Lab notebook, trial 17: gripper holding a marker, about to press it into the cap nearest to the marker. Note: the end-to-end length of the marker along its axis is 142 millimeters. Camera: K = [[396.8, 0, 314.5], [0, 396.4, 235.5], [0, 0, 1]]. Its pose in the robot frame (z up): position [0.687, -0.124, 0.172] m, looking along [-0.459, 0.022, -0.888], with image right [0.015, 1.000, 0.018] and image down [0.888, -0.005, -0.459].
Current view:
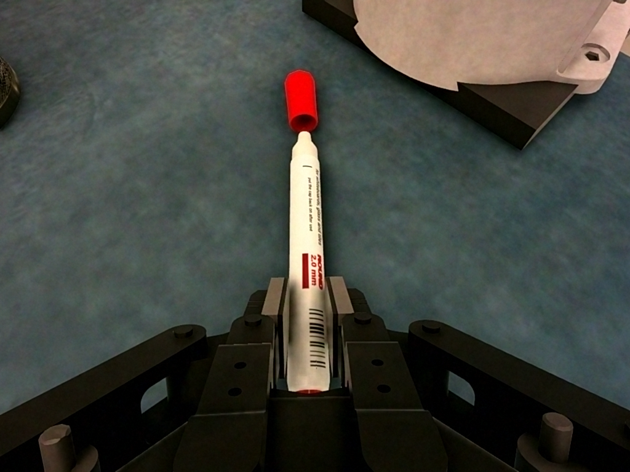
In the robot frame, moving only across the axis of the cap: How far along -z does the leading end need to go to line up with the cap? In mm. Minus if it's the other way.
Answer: 0.2
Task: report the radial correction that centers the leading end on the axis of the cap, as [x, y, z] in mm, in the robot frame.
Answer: [0.0, -0.2, -0.2]
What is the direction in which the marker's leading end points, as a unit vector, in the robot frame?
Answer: [-1.00, -0.01, -0.09]
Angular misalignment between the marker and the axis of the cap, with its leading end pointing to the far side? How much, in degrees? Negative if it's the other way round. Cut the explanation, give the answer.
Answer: 5
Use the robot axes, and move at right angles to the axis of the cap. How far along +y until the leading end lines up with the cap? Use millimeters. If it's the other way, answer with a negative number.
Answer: -0.2
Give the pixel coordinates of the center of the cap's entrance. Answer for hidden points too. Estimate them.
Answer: x=303, y=123
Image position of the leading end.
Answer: x=304, y=128
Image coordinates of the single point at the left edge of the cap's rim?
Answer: x=291, y=124
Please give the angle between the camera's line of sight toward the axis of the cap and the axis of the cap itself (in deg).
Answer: 47 degrees
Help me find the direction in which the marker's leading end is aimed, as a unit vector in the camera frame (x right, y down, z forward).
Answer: [-0.03, -0.84, 0.54]
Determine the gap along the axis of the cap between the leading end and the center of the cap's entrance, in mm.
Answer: 3.5 mm
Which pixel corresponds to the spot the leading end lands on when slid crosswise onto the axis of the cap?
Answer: x=304, y=128
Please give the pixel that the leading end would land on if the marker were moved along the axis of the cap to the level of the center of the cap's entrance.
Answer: x=303, y=123
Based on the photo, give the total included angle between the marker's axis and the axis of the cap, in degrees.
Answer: 6 degrees
